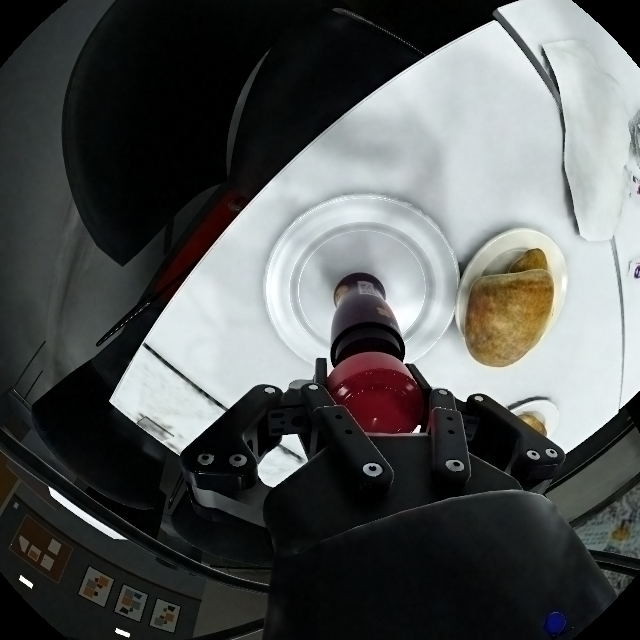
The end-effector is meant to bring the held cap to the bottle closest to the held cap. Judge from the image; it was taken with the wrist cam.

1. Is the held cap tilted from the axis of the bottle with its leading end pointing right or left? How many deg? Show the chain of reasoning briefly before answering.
Leading end at [369, 393]
20 mm back along its center line: [374, 413]
If it were straight, that would be at [371, 420]
The difference has a component of 3.5 px right
At about 2.04 px/mm, that's 3.5 / 2.04 = 1.7 mm
Its rear end leans asin(1.7 / 20) = 5° that way, so its leading end points left
Answer: 5° left
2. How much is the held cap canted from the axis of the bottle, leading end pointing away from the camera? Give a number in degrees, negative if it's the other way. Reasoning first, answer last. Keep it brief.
If it were straight, the held cap would be seen about 44° from end-on
It's seen about 32° from end-on
Its rear end leans 44 - 32 = 12° toward the camera, so its leading end points away from the camera
Answer: 12
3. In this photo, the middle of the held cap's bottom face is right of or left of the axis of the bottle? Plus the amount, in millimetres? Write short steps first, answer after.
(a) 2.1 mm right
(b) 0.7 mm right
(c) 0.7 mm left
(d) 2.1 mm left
Leading end at [369, 393], bottle at [369, 366]
Gap along the axis ≈ 23.7 mm
Pushed straight on, it lands at [366, 366]
Its miss has a component of 3.5 px left
Scale that way ≈ 1.63 px/mm
Offset = 3.5 / 1.63 = 2.1 mm
Answer: d
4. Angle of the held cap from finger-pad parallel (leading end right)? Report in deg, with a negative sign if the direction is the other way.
0
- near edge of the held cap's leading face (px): [363, 352]
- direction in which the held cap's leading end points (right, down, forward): [0.02, -0.27, 0.96]
